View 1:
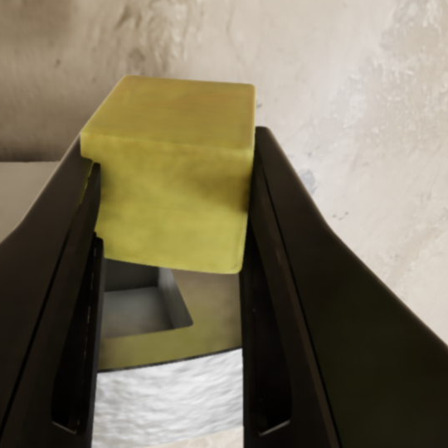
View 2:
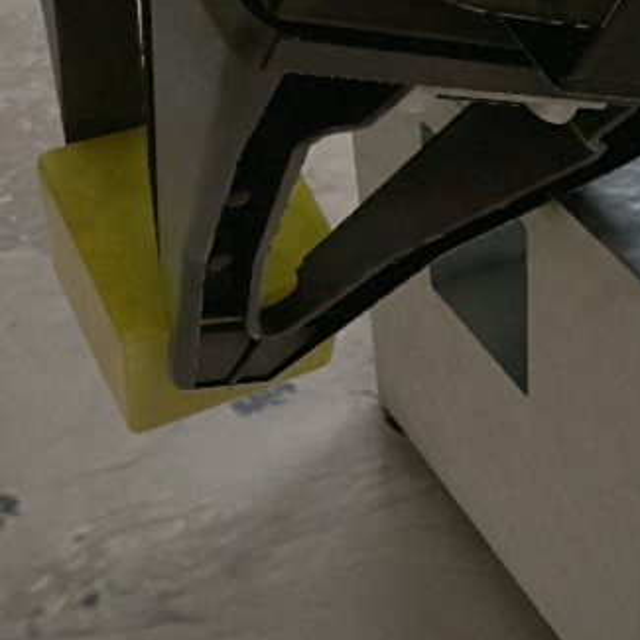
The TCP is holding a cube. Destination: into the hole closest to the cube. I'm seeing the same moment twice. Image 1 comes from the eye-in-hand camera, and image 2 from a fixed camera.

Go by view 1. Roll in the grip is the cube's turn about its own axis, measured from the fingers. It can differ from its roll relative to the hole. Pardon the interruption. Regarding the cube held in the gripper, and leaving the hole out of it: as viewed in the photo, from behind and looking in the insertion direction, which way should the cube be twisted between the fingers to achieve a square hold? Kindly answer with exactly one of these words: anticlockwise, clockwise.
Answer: anticlockwise
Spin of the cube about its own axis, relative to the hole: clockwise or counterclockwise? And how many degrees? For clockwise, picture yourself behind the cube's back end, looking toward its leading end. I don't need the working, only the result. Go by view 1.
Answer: 25° clockwise
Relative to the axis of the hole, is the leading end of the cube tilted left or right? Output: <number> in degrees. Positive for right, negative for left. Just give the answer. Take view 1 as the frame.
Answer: 1
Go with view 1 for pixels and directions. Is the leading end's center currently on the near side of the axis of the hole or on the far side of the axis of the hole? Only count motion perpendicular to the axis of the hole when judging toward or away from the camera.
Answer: Far side
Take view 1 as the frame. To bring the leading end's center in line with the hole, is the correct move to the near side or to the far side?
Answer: Near side
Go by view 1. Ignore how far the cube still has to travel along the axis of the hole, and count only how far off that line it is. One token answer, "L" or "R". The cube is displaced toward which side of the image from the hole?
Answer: R
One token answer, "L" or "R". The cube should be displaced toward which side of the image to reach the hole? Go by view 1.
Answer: L
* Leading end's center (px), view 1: [175, 224]
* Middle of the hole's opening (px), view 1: [109, 288]
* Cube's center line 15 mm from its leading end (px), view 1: [176, 169]
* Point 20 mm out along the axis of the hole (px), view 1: [106, 227]
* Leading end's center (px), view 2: [299, 235]
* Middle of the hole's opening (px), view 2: [474, 258]
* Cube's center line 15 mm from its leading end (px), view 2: [195, 267]
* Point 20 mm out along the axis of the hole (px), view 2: [345, 300]
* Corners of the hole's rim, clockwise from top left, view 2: [419, 117], [527, 226], [528, 399], [430, 285]
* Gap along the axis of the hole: 0.0205 m
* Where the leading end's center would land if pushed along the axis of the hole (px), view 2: [428, 197]
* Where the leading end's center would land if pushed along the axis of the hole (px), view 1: [172, 287]
